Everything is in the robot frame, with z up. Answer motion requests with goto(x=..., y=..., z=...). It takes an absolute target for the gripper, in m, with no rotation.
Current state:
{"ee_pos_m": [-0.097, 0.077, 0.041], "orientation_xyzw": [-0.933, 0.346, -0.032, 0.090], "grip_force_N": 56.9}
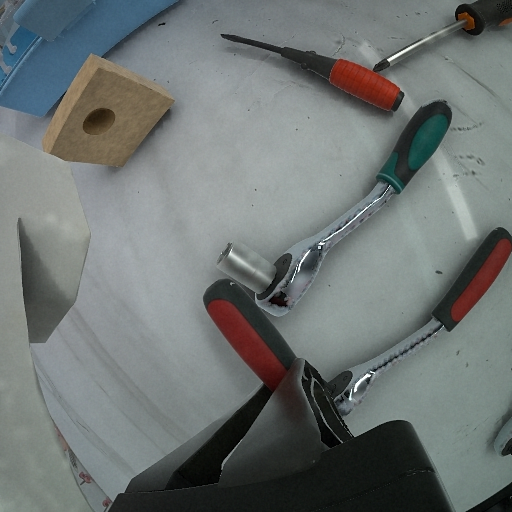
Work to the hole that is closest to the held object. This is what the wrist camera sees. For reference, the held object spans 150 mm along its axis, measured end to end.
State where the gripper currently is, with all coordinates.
[-0.097, 0.077, 0.041]
